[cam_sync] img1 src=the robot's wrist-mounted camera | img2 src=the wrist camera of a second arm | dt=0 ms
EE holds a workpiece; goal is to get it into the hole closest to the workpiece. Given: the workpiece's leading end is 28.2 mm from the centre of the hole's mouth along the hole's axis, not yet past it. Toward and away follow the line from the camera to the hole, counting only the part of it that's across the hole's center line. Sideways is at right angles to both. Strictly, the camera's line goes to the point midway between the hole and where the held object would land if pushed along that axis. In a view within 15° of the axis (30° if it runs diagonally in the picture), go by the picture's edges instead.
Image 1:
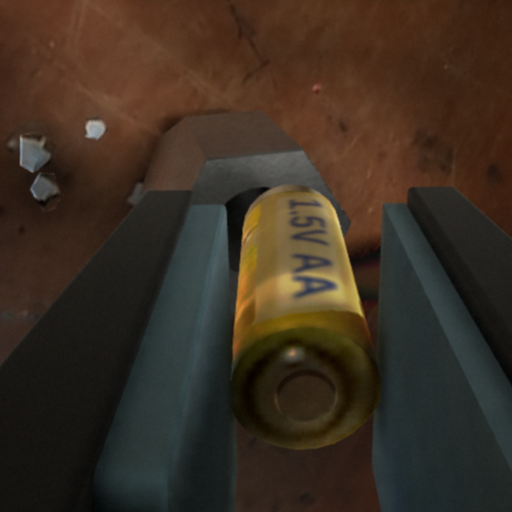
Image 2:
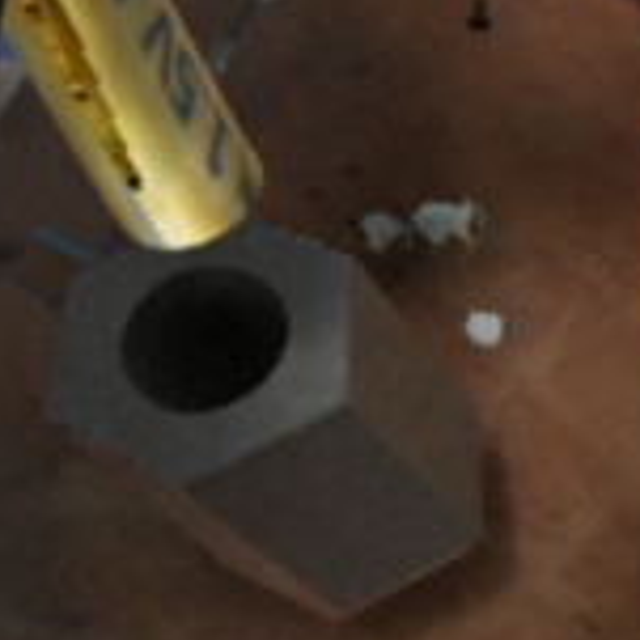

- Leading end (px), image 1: (291, 228)
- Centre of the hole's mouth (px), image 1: (261, 235)
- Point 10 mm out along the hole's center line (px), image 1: (271, 253)
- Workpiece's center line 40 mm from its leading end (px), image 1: (303, 369)
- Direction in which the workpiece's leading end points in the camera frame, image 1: [-0.02, -0.39, 0.92]
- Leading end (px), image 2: (187, 197)
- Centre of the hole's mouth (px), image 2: (198, 338)
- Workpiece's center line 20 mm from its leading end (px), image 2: (97, 42)
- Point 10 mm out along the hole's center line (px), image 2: (157, 295)
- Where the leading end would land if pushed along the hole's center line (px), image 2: (301, 332)
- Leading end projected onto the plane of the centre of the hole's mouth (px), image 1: (257, 180)
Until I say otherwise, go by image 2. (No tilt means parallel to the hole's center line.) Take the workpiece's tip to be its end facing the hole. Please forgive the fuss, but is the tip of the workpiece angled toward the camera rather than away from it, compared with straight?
Yes
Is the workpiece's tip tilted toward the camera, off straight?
Yes.
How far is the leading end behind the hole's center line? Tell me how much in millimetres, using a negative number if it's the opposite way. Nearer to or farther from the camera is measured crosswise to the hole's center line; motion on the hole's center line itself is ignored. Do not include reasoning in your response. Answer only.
-6.7
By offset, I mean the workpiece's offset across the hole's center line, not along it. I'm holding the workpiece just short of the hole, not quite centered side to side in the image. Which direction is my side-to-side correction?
Leftward.
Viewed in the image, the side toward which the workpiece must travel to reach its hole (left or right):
Left
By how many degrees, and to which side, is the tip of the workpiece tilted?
6° to the left
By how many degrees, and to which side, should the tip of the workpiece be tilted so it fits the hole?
6° to the right
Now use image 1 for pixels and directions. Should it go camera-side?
No.
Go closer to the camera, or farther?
Farther.
